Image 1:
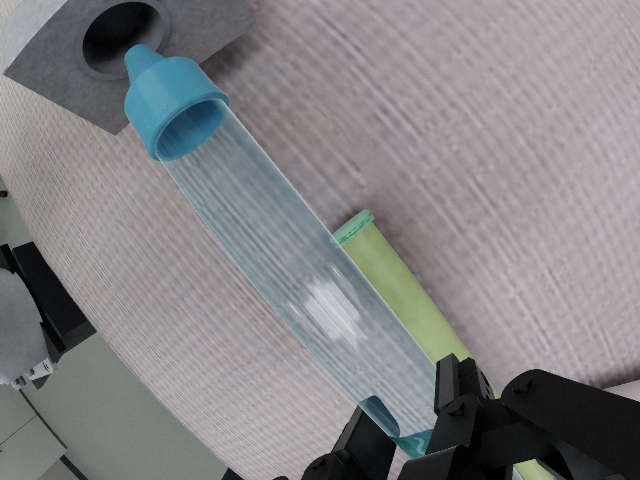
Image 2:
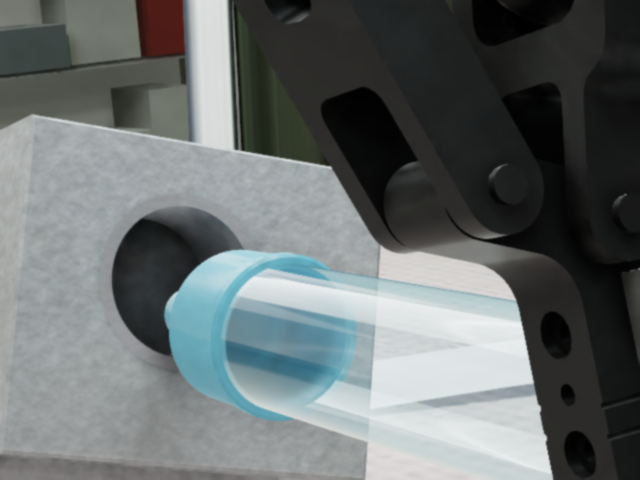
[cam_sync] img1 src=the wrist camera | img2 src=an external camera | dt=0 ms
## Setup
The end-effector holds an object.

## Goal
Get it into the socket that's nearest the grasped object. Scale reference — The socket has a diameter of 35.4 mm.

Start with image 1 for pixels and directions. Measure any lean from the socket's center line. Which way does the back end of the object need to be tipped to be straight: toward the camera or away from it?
The back end needs to be tipped toward the camera.

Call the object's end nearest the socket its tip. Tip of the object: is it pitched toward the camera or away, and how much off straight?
Toward, 8°

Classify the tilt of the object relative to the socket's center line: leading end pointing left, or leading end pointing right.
Left

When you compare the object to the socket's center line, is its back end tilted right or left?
Right

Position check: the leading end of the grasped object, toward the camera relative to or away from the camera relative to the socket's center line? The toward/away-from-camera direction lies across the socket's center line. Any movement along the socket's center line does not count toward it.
Away

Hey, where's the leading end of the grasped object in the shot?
[135, 53]

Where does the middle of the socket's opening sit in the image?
[123, 39]

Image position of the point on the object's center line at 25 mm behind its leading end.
[161, 89]

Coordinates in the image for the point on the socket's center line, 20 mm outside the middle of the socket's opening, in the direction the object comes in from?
[136, 65]

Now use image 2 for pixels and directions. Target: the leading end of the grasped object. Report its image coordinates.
[185, 313]

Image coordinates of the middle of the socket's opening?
[183, 281]

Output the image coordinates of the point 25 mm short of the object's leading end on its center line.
[235, 325]

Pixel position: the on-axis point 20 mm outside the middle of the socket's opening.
[219, 274]

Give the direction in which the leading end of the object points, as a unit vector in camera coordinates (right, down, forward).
[-0.51, -0.07, 0.86]

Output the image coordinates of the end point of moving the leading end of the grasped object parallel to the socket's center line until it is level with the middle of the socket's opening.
[179, 314]

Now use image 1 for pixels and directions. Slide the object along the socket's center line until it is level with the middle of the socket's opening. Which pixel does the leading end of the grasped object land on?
[133, 49]
